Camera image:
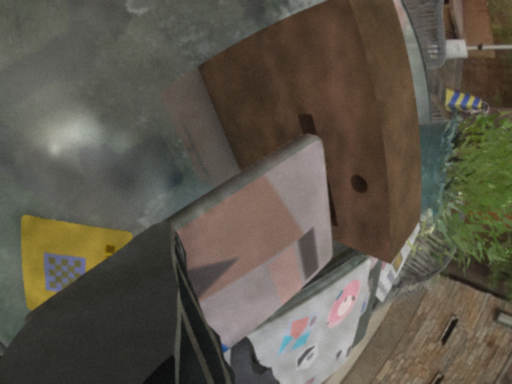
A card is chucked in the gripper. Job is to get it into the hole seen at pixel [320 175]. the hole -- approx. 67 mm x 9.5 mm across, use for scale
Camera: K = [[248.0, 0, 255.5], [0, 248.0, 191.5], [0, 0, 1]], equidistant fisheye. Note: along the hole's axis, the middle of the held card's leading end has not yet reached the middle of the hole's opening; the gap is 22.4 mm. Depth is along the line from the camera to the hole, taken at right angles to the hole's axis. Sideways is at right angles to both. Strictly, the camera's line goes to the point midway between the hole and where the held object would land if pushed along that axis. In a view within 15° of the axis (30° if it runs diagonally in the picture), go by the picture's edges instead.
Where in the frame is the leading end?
(325, 204)
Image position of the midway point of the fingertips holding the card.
(207, 293)
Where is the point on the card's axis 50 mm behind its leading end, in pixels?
(225, 285)
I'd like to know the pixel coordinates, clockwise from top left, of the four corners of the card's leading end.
(308, 132), (323, 135), (334, 256), (324, 250)
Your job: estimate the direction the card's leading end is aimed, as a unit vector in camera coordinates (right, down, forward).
[0.76, -0.51, 0.40]
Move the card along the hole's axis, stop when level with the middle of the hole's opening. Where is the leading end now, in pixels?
(354, 177)
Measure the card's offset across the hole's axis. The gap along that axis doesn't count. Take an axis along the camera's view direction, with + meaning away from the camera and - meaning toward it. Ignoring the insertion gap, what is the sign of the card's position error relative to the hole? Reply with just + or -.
-
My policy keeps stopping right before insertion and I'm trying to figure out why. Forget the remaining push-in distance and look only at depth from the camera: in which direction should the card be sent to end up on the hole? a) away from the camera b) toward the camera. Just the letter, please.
a
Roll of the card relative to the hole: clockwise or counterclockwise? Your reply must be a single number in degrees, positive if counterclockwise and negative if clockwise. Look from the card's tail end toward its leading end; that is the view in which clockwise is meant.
-8
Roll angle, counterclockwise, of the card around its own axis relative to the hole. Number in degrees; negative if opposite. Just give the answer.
-8
